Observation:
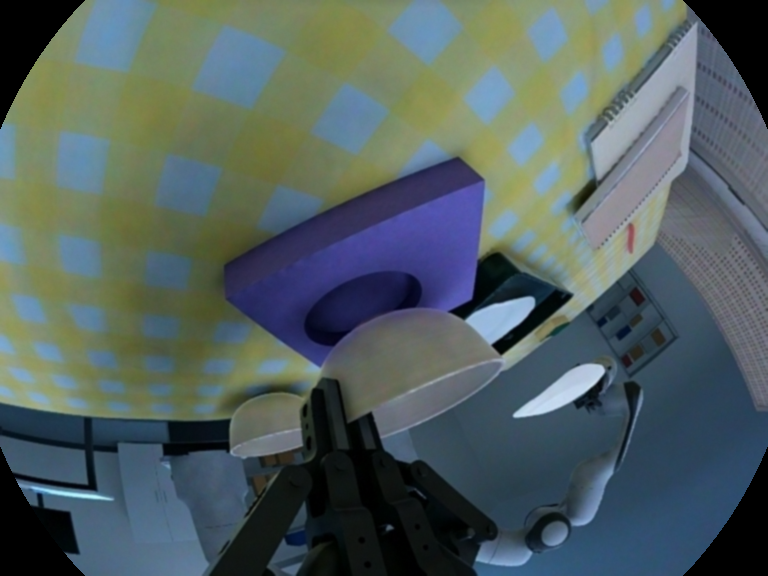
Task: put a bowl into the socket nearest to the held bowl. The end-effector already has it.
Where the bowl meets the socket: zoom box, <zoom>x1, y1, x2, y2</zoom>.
<zoom>270, 200, 520, 450</zoom>
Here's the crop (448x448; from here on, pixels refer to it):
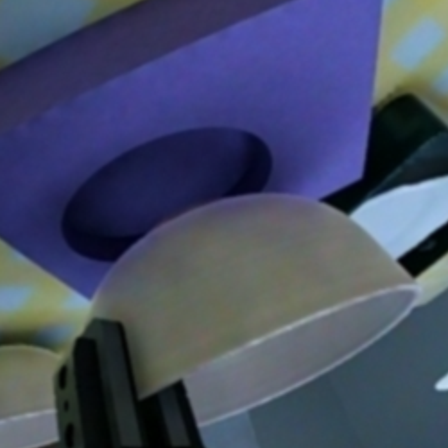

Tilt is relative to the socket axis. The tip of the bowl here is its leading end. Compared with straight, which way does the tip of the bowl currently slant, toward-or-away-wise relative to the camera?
Away from the camera

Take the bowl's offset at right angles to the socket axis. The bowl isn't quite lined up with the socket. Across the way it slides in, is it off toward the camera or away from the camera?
away

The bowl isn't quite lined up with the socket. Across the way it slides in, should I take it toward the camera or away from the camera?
toward

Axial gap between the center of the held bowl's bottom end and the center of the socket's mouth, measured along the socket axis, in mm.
14.8 mm

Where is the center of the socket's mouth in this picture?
(171,204)

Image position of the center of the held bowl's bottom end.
(198,236)

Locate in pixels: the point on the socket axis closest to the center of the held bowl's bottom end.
(184,236)

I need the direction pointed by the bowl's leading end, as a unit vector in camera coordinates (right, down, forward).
[-0.37, -0.74, 0.56]

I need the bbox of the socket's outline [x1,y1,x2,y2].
[61, 127, 271, 262]

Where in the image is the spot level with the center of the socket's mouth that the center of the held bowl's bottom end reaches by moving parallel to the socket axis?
(183,204)

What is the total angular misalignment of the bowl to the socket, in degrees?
1.7°
